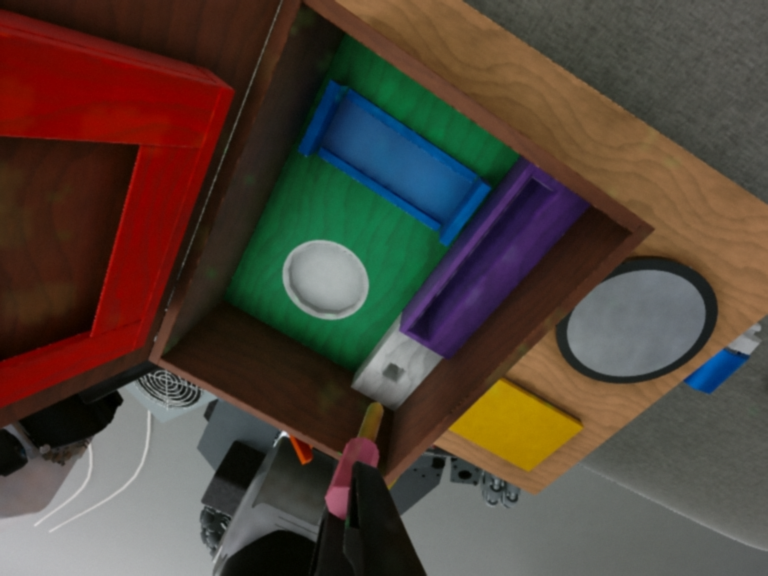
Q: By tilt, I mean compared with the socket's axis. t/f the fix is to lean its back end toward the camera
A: false
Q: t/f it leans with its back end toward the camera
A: true
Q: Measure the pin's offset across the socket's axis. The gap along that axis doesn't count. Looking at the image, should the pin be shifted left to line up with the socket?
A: No
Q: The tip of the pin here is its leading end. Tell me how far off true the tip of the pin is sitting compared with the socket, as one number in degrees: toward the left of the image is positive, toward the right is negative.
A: -3°
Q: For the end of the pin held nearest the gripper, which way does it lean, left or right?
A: left
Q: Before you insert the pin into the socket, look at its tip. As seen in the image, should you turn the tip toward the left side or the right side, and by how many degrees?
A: The left side, 3 degrees
